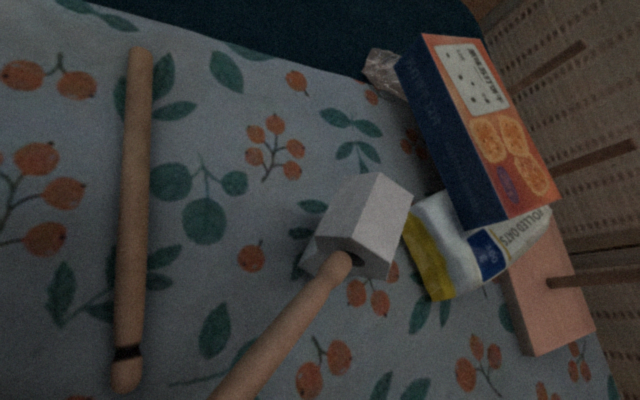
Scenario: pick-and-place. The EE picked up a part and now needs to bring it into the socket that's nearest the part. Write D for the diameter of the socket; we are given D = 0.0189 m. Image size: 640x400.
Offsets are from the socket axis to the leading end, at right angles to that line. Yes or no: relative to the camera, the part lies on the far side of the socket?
No
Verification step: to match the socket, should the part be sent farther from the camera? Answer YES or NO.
YES
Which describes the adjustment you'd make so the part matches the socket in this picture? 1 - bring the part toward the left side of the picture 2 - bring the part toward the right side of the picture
2
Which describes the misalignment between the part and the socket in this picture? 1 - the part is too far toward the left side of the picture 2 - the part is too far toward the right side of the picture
1
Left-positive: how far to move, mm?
-3 mm
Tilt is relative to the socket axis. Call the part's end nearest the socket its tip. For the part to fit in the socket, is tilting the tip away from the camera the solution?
Yes
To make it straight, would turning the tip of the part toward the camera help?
No
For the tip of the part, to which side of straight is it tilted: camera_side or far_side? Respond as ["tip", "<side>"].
["tip", "camera_side"]
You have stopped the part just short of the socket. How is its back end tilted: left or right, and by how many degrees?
Left, 14°
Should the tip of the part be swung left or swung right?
It should be swung left.
